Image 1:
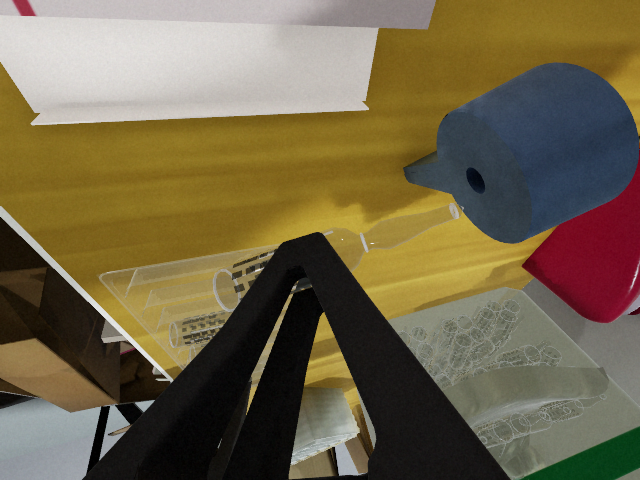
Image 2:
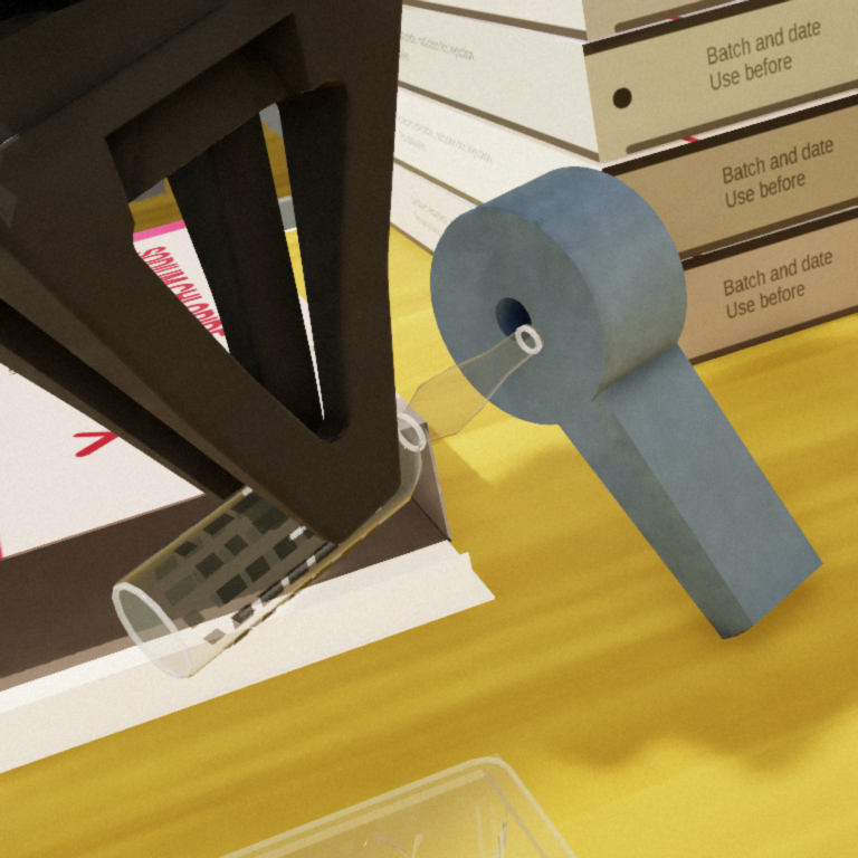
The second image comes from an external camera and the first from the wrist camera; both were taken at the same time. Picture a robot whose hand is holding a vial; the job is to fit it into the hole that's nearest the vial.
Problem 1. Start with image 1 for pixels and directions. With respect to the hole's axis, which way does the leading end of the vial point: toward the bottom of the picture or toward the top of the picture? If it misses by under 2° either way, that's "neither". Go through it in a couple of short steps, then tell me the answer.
Leading end at (463, 207)
50 mm back along its center line: (313, 260)
If it were straight, that would be at (318, 278)
The difference has a component of 18.5 px toward the top of the picture
At about 3.02 px/mm, that's 18.5 / 3.02 = 6.1 mm
Its tail end leans asin(6.1 / 50) = 7° that way, so its leading end points toward the bottom of the picture
So: Down
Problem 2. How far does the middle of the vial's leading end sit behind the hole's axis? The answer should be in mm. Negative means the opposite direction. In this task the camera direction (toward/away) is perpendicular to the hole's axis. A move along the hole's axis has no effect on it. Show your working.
Image 1: leading end at (463, 207), hole at (475, 180)
Image 2: leading end at (539, 331), hole at (513, 319)
Let g be the gap along the axis, d the offset away from image 1's camera, and s the offset downward in image 1
s ≈ 5.6 mm
In image 1 it looks 6.0 mm out along the axis: 0.91 g + 0.42 d - 0.01 s = 6.0
In image 2 it looks 3.8 mm across the axis (down is positive): 0.89 d - 0.46 s = 3.8
Solving: g = 3.3 mm, d = 7.2 mm
So: 7.2
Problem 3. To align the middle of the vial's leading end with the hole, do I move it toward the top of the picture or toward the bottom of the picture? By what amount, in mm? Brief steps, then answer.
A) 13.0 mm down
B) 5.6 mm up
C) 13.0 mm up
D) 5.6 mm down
Leading end at (463, 207), hole at (475, 180)
Gap along the axis ≈ 3.4 mm
Pushed straight in, it lands at (474, 202)
Its miss has a component of 19.1 px toward the bottom of the picture
Scale that way ≈ 3.44 px/mm
Offset = 19.1 / 3.44 = 5.6 mm
So: B
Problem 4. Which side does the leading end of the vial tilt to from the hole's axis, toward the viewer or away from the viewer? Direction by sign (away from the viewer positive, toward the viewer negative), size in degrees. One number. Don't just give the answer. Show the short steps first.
Leading end at (463, 207)
50 mm back along its center line: (313, 260)
If it were straight, that would be at (318, 278)
The difference has a component of 1.5 px away from the viewer
At about 0.52 px/mm, that's 1.5 / 0.52 = 2.9 mm
Its tail end leans asin(2.9 / 50) = 3° that way, so its leading end points toward the viewer
So: -3
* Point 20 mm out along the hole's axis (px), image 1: (409, 213)
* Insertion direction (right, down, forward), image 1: [0.89, -0.45, -0.11]
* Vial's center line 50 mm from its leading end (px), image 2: (326, 496)
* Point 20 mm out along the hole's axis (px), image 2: (433, 365)
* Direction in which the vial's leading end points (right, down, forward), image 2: [0.67, -0.52, 0.52]
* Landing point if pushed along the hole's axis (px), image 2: (553, 323)
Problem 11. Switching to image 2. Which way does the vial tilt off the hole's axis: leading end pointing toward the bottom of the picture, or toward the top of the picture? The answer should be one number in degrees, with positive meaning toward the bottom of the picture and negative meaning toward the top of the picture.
-6
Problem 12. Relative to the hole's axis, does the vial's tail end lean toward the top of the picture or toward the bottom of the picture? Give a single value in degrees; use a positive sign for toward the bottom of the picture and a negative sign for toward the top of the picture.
6
